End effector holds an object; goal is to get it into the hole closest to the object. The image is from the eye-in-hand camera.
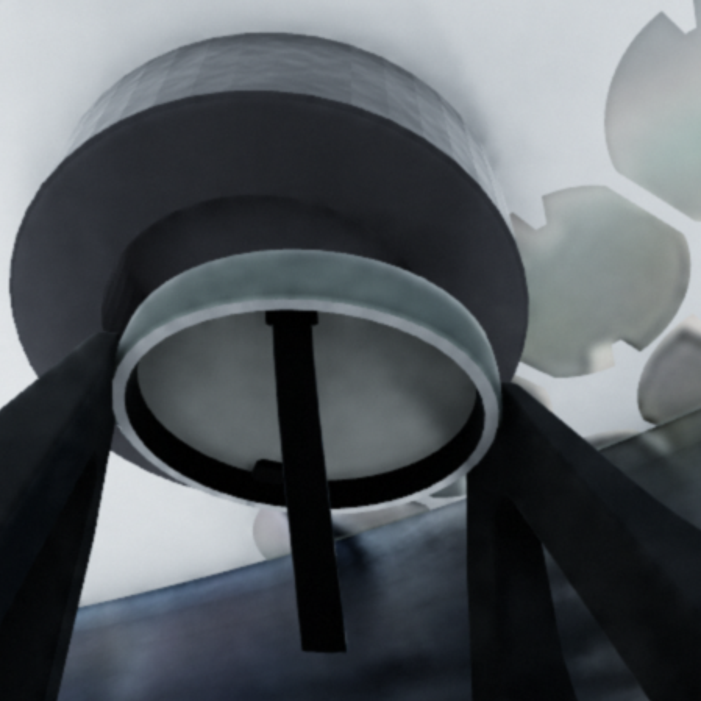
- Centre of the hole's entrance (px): [263, 337]
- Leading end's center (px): [308, 367]
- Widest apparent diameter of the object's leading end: 357 px
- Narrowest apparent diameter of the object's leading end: 218 px
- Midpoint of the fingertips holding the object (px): [303, 398]
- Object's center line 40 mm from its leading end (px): [280, 673]
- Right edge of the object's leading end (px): [483, 383]
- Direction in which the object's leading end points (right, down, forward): [0.11, -0.71, 0.70]
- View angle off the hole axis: 41 degrees
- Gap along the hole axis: 17 mm
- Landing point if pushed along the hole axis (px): [313, 286]
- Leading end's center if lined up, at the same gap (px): [253, 419]
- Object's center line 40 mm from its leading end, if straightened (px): [288, 644]
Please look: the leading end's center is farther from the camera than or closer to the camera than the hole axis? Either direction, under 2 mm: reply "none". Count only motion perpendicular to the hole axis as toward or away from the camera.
Closer
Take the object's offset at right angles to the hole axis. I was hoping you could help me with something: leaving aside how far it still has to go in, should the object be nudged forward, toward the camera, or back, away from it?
back
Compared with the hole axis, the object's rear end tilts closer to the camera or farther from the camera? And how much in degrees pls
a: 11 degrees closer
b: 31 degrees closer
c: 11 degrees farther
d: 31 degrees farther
c
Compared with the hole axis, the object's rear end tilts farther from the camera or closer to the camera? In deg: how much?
Farther, 11 degrees
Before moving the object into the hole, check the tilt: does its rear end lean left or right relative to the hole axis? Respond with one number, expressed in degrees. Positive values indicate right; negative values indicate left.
0
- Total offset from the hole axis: 12 mm
